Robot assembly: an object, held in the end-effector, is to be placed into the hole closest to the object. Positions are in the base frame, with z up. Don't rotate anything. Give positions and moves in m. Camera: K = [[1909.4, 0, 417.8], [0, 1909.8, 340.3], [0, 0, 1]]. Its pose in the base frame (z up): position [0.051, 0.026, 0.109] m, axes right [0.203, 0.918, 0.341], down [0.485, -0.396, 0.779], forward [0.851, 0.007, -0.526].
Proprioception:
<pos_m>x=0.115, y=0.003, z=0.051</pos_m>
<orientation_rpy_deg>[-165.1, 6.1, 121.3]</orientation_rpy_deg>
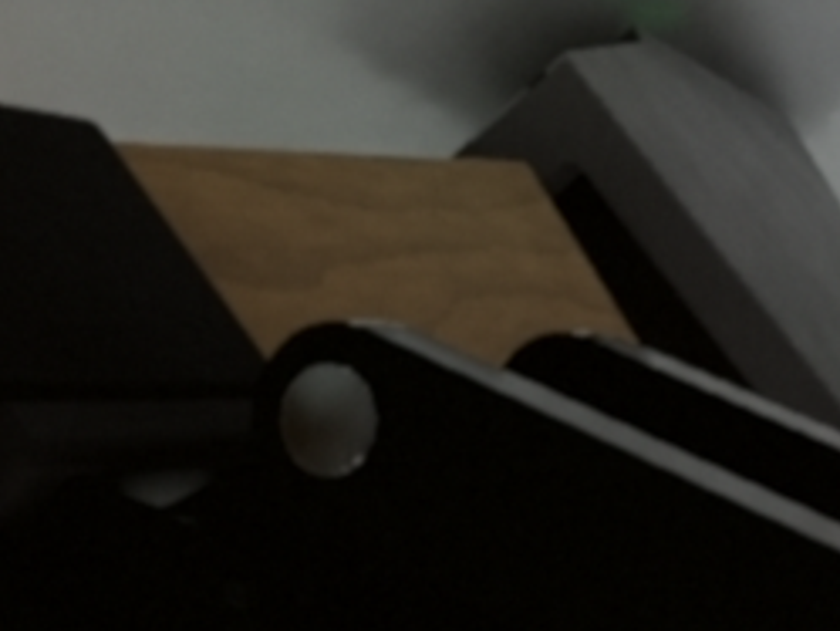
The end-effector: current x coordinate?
0.115 m
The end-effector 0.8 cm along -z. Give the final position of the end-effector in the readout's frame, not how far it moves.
x=0.115, y=0.003, z=0.043
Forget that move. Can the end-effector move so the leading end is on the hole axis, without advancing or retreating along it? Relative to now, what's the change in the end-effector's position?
x=0.001, y=0.000, z=0.002
